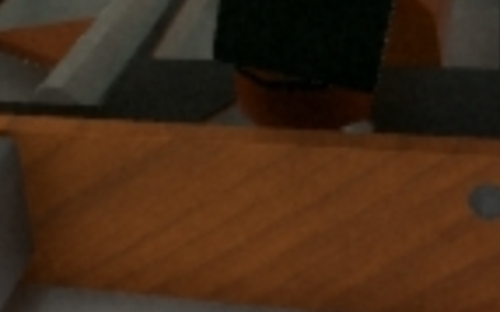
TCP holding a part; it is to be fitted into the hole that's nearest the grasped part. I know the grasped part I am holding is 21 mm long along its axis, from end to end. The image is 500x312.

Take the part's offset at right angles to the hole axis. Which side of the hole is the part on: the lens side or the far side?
the far side
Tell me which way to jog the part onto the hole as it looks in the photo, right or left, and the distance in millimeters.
Left, 2.3 millimeters
